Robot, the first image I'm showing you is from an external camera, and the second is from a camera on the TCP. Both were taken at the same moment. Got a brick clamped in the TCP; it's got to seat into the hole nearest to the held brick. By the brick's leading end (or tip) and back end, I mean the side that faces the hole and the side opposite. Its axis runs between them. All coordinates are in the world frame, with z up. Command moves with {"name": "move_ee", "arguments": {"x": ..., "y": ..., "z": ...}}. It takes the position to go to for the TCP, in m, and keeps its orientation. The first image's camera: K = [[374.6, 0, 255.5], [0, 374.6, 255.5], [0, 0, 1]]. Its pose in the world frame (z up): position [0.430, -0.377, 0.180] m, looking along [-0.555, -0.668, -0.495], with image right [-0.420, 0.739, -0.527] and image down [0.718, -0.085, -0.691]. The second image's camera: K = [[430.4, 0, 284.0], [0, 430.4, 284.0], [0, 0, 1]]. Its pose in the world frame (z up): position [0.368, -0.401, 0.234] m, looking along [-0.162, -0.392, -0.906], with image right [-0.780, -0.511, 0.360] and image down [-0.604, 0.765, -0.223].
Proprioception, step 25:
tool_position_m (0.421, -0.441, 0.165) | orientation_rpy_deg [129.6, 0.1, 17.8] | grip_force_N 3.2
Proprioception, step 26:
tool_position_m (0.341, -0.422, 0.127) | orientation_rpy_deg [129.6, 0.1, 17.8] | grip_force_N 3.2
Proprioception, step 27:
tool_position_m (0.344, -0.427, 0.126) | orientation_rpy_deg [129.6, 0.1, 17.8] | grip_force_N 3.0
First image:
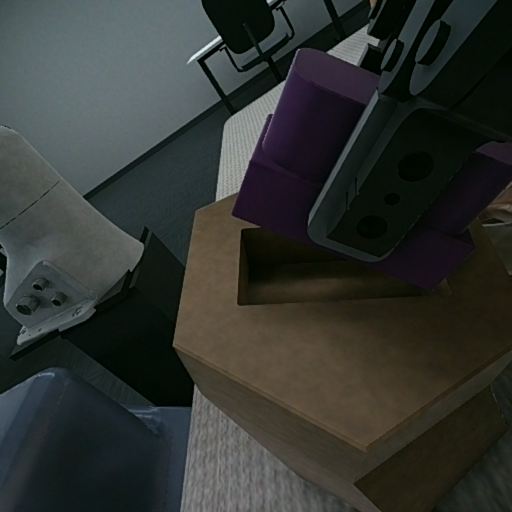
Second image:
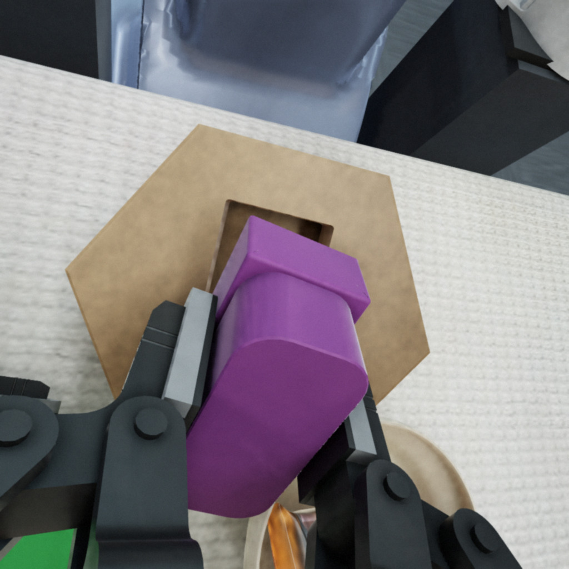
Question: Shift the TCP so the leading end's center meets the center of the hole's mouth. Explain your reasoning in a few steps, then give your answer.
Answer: Now at (0.344, -0.427, 0.126)
Move by (-0.001, -0.008, -0.016)
x: 0.344 - 0.001 = 0.343
y: -0.427 - 0.008 = -0.435
z: 0.126 - 0.016 = 0.110
Answer: {"name": "move_ee", "arguments": {"x": 0.343, "y": -0.435, "z": 0.110}}
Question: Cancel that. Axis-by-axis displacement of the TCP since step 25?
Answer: (-0.077, 0.014, -0.039)
